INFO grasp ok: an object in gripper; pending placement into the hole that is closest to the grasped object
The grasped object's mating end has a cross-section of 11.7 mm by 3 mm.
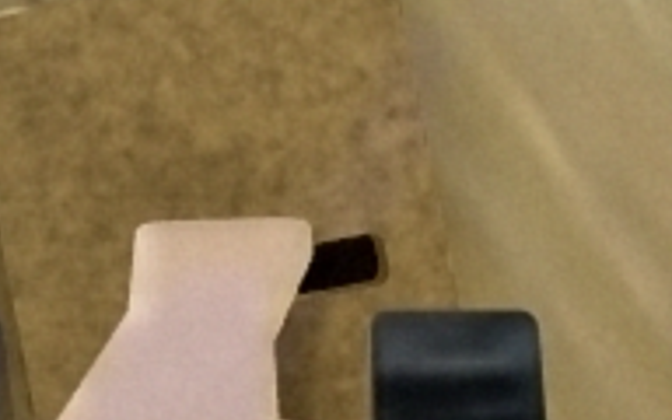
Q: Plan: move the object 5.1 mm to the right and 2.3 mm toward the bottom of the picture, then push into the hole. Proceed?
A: No. Swing the object's tail end 4 degrees toward the top of the picture, pivoting on its leading end. Twist it 10 degrees anticlockwise, as seen from its tail end. Then make that move, and guide it straight in.
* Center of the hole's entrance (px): (298, 274)
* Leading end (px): (224, 240)
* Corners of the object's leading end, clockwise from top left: (144, 220), (303, 216), (305, 260), (145, 265)
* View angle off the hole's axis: 1 degree
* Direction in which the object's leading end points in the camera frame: [0.04, -0.08, 1.00]
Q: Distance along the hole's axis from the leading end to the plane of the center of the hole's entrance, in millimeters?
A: Can't tell exactly when looking along the axis: about 2 to 24 mm. A side view would settle it.
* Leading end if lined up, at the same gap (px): (299, 275)
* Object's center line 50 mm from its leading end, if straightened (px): (217, 245)
